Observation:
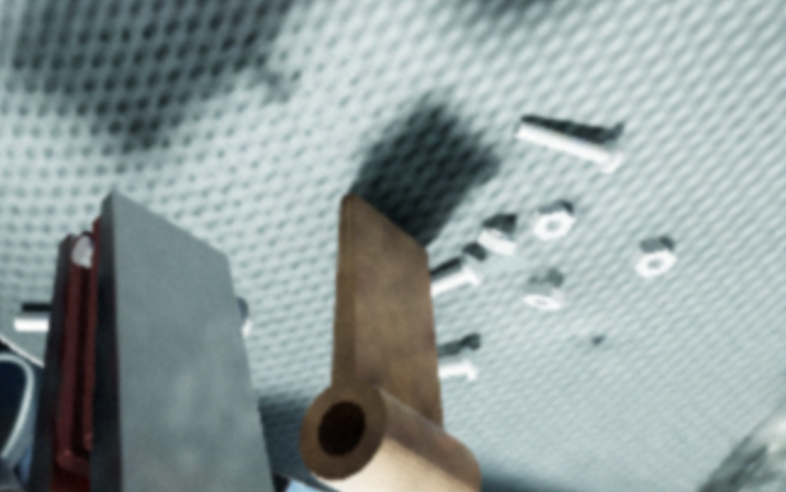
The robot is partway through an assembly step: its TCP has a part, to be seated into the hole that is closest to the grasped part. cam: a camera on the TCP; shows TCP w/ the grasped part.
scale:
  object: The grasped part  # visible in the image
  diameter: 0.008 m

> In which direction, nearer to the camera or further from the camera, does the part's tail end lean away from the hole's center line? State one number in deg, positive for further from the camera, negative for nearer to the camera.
-4
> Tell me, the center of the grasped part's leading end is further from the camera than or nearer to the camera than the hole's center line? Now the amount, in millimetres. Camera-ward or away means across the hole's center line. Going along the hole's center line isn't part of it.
10.1 mm further
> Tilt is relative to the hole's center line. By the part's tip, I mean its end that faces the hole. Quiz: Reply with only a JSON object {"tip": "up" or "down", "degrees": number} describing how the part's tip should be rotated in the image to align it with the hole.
{"tip": "down", "degrees": 6}
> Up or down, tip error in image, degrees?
Up 6°
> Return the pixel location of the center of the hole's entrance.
(341, 428)
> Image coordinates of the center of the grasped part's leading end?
(242, 322)
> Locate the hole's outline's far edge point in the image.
(322, 416)
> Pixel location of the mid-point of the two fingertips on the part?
(144, 254)
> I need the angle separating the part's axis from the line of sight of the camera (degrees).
51
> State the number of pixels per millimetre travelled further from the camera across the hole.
4.3
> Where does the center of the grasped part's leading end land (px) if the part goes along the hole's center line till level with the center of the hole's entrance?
(324, 375)
